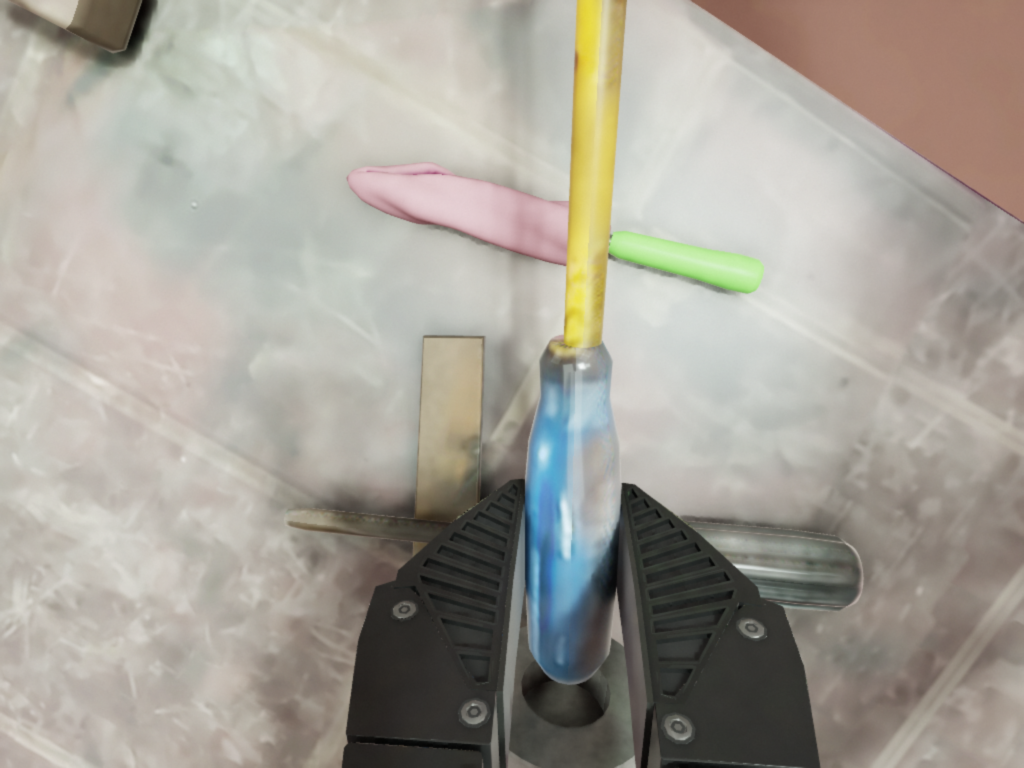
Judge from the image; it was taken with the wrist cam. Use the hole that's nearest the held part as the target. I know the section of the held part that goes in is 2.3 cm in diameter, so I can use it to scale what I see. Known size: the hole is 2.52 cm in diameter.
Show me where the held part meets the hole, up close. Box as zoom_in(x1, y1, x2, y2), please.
zoom_in(420, 398, 790, 768)
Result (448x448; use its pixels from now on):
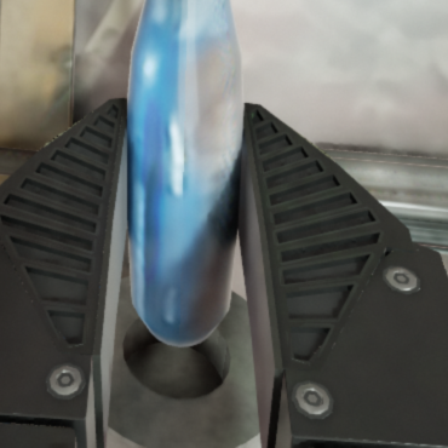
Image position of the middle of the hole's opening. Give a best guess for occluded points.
(176, 350)
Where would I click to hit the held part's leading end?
(179, 324)
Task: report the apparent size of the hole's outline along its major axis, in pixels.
110
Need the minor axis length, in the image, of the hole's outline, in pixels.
88
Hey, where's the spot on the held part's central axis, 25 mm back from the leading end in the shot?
(182, 239)
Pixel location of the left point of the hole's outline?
(123, 340)
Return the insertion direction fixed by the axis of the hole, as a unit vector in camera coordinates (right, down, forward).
[-0.06, 0.93, 0.37]
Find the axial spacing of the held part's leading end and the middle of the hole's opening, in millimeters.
5.1
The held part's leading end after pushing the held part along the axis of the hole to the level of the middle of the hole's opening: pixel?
(177, 340)
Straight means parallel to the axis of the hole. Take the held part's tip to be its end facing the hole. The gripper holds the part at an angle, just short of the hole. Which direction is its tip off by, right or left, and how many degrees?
Right, 4 degrees
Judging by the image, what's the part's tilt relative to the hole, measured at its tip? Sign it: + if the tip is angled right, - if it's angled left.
4°
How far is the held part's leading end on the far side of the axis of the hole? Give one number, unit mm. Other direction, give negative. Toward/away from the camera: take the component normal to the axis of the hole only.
+3.2
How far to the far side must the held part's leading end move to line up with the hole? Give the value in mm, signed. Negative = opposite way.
-3.2
